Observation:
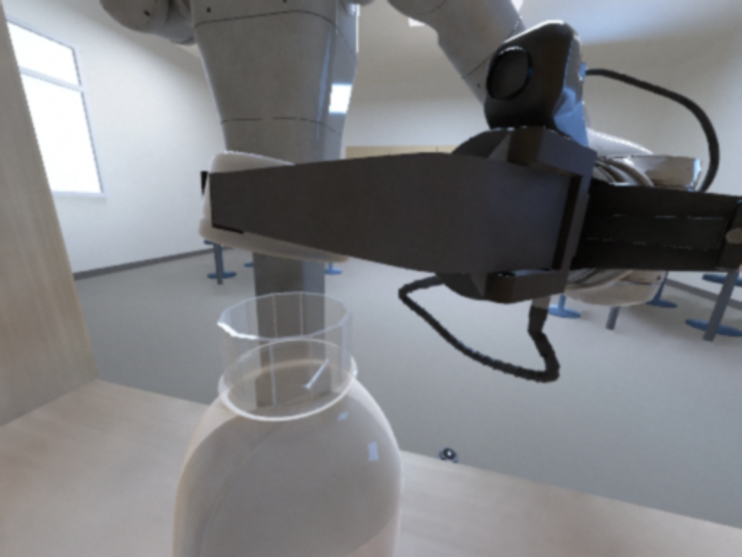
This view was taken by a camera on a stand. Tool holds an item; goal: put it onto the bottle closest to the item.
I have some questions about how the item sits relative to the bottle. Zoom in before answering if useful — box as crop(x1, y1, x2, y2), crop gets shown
crop(160, 110, 430, 380)
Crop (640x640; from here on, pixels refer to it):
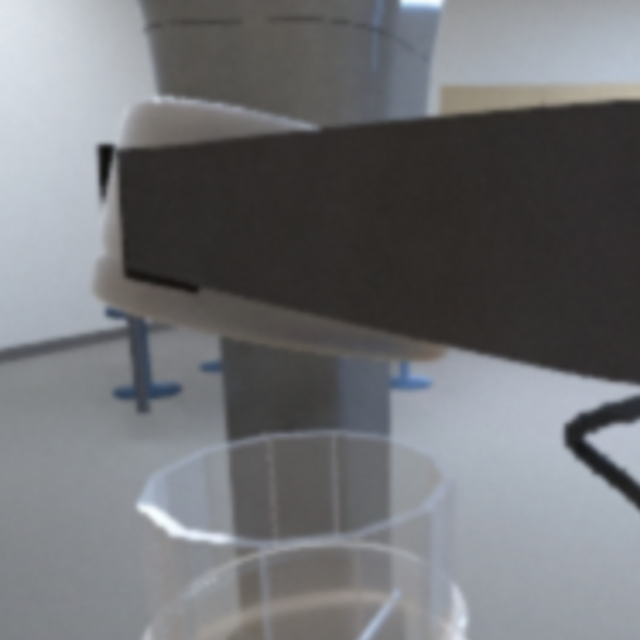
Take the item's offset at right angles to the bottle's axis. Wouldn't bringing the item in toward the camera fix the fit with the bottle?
Yes
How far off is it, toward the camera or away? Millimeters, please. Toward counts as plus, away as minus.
-8.4 mm
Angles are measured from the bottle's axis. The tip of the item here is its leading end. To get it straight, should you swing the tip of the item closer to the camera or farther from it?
farther
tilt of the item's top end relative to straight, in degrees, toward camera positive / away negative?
-3°
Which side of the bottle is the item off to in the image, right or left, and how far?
Left, 1.7 mm
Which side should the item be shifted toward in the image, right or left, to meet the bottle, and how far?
Right, 1.7 mm
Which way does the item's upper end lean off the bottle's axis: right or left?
right
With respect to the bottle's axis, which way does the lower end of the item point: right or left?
left
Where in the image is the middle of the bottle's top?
(306, 476)
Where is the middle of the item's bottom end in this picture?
(284, 326)
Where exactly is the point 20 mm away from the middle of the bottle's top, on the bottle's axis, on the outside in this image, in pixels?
(299, 307)
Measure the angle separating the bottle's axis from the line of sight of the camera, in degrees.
69
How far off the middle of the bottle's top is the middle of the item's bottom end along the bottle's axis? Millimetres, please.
16.6 mm
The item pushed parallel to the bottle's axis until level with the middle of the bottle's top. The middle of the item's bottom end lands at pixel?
(291, 453)
